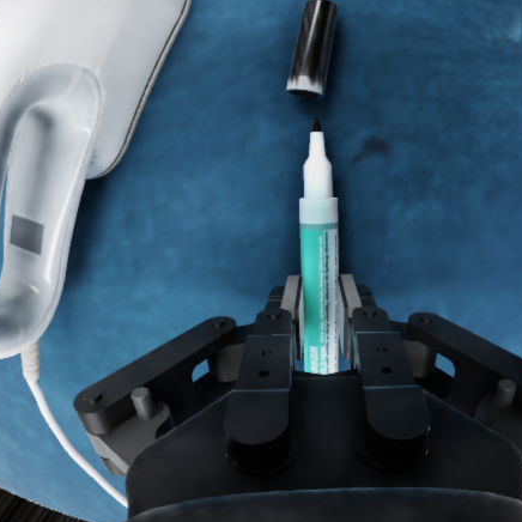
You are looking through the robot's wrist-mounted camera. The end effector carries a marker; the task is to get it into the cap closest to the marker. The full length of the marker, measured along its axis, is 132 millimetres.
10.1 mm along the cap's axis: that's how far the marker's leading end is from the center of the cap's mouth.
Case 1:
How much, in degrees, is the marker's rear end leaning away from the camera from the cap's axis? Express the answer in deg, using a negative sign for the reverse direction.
-3
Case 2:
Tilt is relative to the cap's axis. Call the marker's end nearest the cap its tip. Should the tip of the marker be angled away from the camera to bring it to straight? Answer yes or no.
no
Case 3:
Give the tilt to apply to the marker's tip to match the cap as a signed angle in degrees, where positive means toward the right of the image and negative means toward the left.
+11°
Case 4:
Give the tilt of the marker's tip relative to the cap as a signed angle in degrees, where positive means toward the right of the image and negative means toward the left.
-11°
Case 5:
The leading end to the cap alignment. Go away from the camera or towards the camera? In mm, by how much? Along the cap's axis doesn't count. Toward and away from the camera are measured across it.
Unclear from this view: somewhere between 5.0 mm towards and 6.0 mm away. I'd look again from closer, or from another side.
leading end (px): [316, 119]
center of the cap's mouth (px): [304, 94]
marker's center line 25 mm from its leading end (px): [317, 176]
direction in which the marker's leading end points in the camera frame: [-0.03, -0.97, -0.25]
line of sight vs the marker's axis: 79°
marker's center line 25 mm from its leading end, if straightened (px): [306, 176]
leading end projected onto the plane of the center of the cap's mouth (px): [320, 96]
